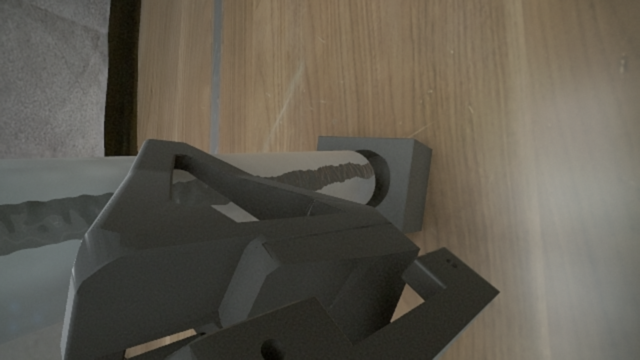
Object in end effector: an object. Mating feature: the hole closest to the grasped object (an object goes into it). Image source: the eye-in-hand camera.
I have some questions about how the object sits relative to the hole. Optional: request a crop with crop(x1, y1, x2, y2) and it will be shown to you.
crop(220, 0, 470, 250)
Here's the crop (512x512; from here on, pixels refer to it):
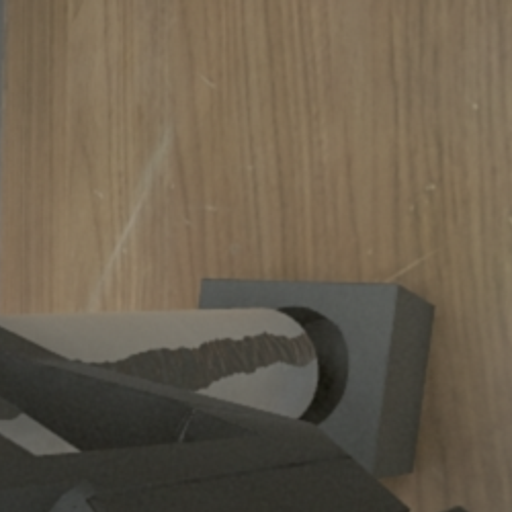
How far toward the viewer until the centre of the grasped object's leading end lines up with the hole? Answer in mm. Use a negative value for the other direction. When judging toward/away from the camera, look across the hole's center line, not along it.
+8.1
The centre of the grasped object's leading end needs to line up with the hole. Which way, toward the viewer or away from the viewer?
Toward
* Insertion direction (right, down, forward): [0.58, 0.08, 0.81]
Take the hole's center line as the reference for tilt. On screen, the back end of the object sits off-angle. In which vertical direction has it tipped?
Down
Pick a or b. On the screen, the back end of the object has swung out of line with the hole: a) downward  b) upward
a
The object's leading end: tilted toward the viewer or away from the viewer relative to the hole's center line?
Away
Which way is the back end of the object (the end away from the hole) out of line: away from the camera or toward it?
Toward it
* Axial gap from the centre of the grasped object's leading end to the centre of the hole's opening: 4.7 mm
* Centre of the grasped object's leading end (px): (261, 369)
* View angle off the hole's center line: 28 degrees
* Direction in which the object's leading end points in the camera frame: [0.55, -0.09, 0.83]
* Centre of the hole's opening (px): (287, 369)
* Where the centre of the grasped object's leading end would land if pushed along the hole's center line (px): (267, 370)
